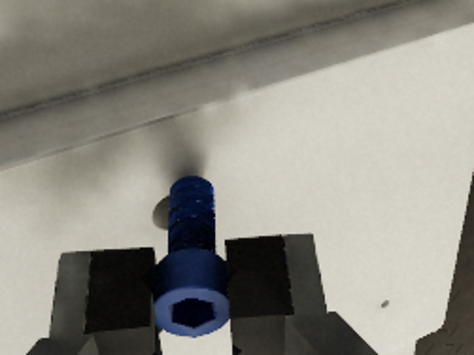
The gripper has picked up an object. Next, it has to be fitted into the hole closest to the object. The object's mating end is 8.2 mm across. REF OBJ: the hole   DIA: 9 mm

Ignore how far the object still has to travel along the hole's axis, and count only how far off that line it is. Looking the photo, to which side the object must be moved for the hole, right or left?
Left

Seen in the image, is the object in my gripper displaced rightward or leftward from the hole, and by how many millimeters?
Rightward, 4.6 mm

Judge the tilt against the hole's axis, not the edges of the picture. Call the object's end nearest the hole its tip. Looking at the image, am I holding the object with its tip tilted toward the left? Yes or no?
No

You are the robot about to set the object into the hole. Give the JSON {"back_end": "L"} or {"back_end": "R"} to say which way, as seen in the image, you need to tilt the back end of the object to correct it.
{"back_end": "R"}

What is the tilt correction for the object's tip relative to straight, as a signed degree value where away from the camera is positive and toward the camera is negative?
-7°

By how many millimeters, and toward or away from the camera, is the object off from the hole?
5.2 mm toward the camera.

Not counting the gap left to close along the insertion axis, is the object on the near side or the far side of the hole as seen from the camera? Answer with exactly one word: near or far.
near
